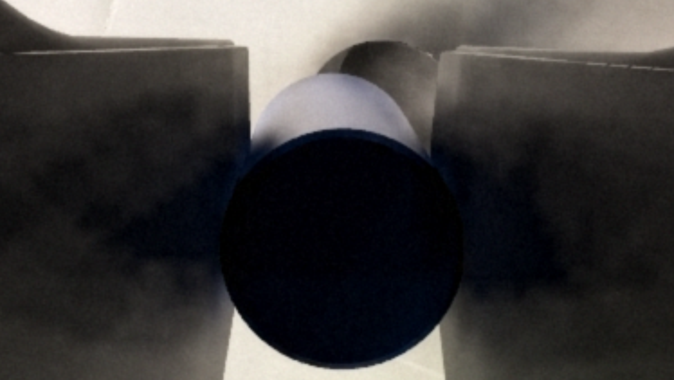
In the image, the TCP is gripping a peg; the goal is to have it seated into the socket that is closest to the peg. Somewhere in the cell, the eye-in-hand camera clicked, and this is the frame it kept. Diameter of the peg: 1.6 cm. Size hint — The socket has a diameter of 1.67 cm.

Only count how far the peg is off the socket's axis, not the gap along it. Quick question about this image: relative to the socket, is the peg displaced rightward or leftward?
It's displaced leftward.

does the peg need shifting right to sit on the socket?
yes

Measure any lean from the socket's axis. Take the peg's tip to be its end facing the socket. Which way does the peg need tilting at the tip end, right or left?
Right

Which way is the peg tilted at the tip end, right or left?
Left

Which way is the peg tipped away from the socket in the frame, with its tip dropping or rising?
dropping

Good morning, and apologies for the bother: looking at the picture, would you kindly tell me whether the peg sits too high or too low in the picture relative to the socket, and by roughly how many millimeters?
Too low, by 2.3 mm

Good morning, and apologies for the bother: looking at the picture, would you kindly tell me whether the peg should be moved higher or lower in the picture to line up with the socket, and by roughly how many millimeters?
Higher, by 2.3 mm

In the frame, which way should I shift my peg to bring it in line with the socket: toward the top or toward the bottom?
top
